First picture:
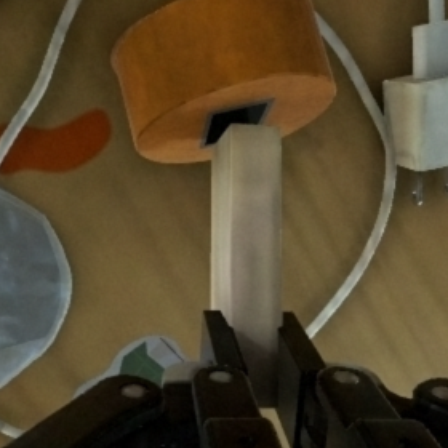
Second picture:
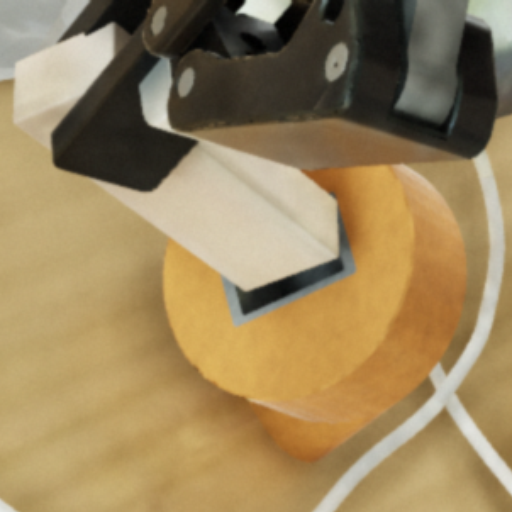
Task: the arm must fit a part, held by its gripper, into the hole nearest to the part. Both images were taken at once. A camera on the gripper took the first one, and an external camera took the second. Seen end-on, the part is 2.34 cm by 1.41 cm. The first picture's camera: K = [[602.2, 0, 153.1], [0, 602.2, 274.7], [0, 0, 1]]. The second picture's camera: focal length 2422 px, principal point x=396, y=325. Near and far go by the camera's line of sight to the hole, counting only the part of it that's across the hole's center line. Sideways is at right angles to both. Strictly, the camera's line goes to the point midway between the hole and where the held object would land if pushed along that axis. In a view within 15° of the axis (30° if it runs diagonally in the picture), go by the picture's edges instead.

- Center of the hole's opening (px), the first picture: x=234, y=125
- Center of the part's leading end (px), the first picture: x=244, y=137
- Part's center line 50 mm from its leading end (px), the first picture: x=244, y=312
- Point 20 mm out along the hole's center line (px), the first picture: x=251, y=189
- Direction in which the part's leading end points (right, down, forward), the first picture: [0.01, -1.00, 0.08]
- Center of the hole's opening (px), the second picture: x=284, y=259
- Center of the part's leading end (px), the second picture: x=291, y=246
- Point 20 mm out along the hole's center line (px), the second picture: x=236, y=236
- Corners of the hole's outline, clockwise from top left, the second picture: x=225, y=249, x=325, y=202, x=344, y=270, x=242, y=316
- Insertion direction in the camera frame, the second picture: [0.44, 0.21, 0.87]
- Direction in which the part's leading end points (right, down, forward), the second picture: [0.53, 0.41, 0.75]
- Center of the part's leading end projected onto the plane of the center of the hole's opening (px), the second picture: x=304, y=253
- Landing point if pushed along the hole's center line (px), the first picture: x=239, y=118

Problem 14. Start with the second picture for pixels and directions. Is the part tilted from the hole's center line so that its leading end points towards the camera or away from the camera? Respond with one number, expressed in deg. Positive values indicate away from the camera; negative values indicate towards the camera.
-12

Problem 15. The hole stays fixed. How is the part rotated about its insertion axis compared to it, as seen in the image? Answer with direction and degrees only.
clockwise 7 degrees

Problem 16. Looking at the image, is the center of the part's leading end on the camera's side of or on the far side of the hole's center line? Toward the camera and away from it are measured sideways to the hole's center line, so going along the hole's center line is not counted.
Camera's side

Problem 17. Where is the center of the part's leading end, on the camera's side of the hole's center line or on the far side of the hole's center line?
Camera's side

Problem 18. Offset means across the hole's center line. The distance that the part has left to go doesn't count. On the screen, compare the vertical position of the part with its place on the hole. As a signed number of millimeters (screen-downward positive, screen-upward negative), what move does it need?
+3.0 mm

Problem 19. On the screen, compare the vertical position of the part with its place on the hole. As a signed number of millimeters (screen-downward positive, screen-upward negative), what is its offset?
-3.0 mm

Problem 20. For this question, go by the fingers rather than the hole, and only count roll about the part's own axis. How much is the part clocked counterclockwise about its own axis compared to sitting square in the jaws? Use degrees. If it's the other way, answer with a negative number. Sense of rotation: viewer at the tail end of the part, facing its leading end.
-6
